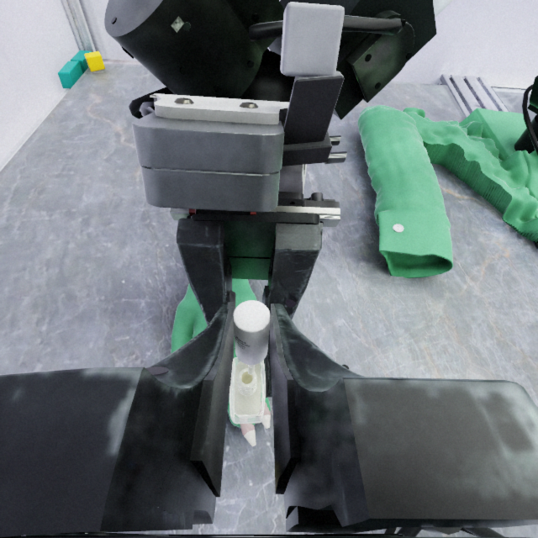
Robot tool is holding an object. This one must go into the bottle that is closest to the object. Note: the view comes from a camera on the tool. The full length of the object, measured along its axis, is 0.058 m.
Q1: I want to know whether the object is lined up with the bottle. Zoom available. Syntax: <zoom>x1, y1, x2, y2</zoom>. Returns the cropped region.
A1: <zoom>190, 320, 290, 420</zoom>
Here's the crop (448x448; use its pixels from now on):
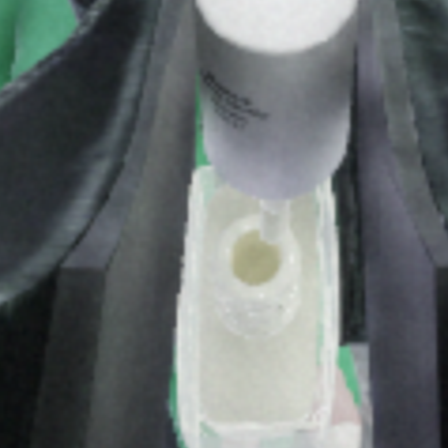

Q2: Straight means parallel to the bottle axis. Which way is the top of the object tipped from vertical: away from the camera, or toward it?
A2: away

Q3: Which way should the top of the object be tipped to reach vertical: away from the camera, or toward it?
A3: toward

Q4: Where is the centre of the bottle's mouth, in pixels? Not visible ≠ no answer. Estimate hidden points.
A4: (255, 256)

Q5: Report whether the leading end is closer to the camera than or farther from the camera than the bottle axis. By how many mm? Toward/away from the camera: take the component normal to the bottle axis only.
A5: 0.0 mm

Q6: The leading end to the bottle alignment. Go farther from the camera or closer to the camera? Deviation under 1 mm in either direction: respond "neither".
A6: neither

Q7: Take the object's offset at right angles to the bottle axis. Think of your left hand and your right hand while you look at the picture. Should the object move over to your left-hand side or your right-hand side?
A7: It should move over to the left-hand side.

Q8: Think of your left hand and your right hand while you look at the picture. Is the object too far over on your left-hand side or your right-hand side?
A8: It's too far over on the right-hand side.

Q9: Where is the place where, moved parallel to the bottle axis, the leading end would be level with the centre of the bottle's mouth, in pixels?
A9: (274, 255)

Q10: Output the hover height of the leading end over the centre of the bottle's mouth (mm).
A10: 7.9 mm

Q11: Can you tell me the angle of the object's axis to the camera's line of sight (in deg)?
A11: 23°

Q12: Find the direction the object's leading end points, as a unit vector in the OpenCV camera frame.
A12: [-0.04, 0.65, 0.76]

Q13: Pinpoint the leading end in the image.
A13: (274, 234)
